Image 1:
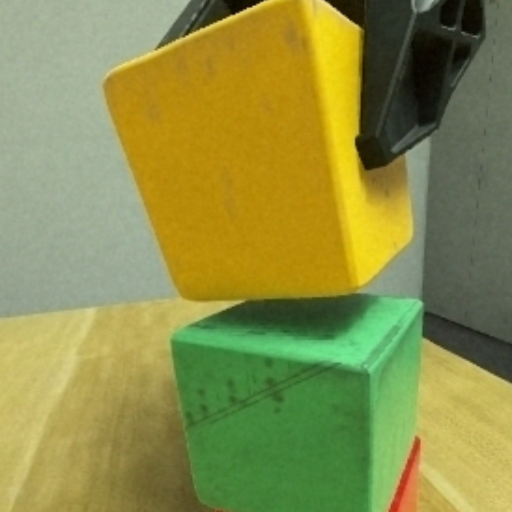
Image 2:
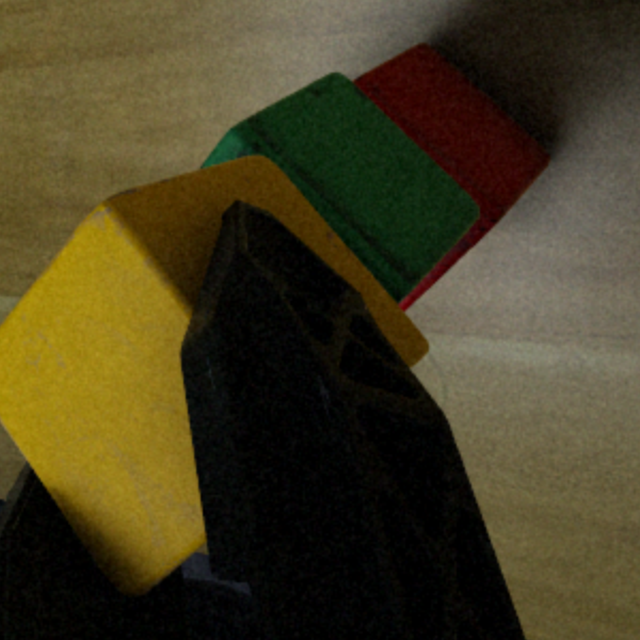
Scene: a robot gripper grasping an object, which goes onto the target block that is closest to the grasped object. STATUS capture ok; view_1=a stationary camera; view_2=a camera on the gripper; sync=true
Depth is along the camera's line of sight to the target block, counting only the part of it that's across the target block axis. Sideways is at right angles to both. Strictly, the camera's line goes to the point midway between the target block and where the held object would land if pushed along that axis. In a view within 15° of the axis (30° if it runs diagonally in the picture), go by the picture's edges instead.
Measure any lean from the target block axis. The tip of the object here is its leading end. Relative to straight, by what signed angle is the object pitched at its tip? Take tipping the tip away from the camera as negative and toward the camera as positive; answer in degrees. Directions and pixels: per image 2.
-7°
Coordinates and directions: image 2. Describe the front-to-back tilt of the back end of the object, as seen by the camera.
Leaning toward the camera
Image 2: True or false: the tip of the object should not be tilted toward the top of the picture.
False
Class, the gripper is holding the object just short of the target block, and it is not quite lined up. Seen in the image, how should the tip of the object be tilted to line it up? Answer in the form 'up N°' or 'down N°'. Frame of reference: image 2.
up 7°
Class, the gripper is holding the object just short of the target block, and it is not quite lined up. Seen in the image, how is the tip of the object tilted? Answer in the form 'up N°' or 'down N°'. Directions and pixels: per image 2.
down 7°
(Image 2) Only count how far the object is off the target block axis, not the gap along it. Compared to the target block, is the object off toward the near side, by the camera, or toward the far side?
Toward the near side, 5.0 mm.
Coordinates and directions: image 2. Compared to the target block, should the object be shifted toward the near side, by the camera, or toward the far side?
Toward the far side, 5.0 mm.
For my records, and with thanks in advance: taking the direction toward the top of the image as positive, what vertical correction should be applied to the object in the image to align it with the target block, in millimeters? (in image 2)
+7.0 mm
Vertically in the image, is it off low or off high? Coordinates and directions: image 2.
Low
